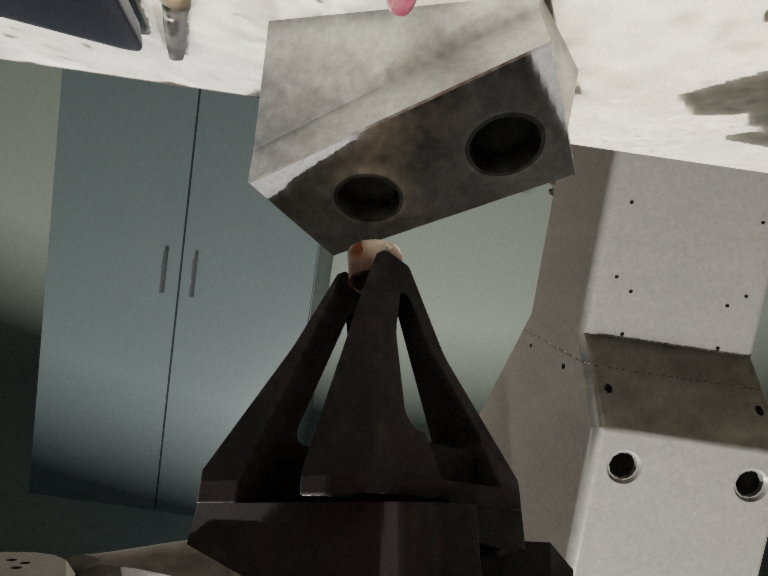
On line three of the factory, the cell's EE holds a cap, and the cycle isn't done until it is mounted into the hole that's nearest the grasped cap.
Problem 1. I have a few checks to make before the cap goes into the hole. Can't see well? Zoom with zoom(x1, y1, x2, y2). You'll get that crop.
zoom(280, 130, 450, 300)
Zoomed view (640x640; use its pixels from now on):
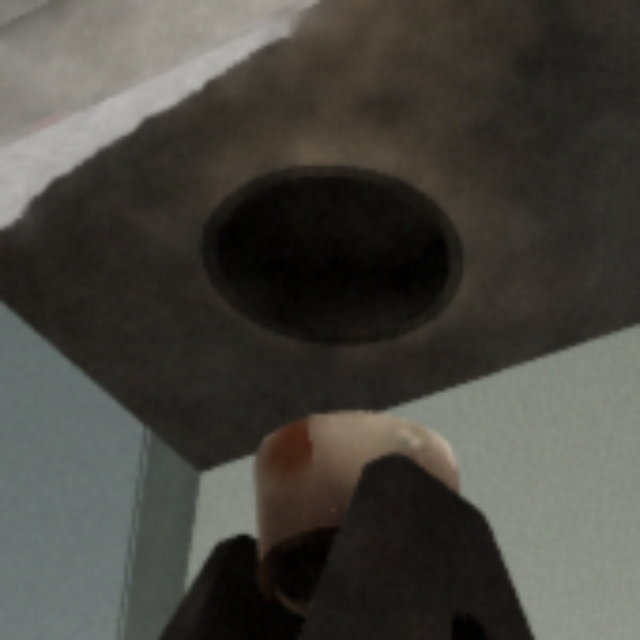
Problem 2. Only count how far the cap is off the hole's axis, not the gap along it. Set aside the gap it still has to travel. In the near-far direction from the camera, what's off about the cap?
It's too far from the camera.
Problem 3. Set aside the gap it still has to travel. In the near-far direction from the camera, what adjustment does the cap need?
Move it nearer the camera.
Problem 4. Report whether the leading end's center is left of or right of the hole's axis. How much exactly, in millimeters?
Right, 1.9 mm
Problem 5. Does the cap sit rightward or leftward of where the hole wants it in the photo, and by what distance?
Rightward, 1.9 mm
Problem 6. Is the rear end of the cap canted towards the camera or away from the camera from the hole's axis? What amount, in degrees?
Away, 3.9°
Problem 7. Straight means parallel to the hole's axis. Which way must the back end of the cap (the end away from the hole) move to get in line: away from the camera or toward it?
Toward it
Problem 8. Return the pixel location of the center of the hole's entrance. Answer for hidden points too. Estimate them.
(334, 261)
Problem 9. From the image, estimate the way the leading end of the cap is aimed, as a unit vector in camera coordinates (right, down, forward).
[-0.04, -0.90, 0.43]
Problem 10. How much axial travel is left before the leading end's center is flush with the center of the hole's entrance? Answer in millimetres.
24.4 mm
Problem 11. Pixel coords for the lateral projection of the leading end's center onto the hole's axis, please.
(336, 458)
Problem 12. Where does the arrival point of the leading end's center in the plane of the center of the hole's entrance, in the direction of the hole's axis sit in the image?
(353, 267)
